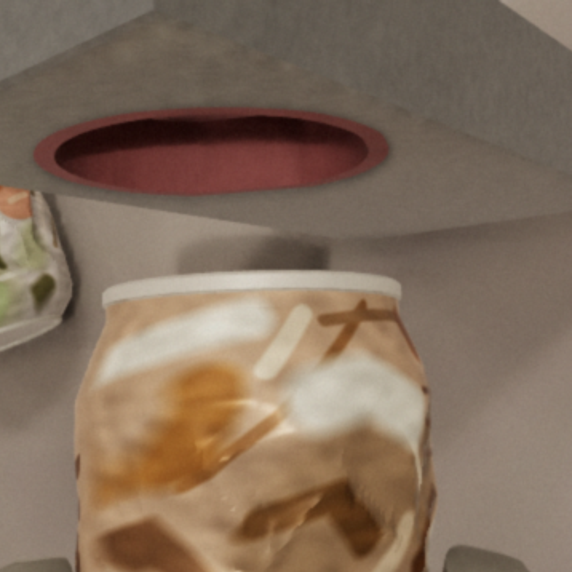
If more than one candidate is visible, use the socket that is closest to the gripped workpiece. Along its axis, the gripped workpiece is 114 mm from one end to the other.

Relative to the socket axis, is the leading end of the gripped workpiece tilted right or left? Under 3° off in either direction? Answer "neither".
neither
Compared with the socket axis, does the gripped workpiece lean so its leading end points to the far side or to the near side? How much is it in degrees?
1° to the far side
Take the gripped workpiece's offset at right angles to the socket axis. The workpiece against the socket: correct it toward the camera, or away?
away
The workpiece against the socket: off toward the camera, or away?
toward the camera
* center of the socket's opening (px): [212, 160]
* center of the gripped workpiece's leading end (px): [250, 289]
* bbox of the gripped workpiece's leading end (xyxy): [103, 269, 400, 303]
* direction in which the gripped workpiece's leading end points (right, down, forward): [-0.03, -0.99, 0.11]
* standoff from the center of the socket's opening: 28.7 mm
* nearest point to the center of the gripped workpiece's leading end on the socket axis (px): [216, 297]
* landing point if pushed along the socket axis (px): [246, 139]
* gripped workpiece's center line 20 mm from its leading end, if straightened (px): [253, 397]
